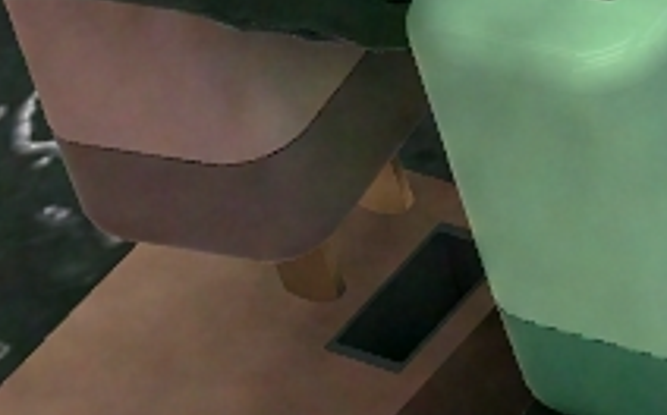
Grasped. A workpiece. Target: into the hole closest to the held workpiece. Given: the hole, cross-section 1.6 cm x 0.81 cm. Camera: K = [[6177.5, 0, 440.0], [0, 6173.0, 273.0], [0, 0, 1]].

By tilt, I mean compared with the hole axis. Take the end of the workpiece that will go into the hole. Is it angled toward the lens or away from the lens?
Toward the lens

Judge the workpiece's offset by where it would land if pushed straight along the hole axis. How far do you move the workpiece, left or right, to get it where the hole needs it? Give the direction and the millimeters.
4.4 mm right

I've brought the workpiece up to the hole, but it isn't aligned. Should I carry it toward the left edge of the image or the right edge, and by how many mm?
The right edge, 4.4 mm

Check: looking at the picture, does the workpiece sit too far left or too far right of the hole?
Too far left

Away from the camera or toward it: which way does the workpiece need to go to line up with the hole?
toward

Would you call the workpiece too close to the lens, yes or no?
No

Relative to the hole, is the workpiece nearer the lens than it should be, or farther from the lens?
Farther

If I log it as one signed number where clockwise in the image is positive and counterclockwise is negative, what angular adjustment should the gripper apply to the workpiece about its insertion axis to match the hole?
8°

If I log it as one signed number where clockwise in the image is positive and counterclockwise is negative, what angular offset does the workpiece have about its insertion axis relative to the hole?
-8°
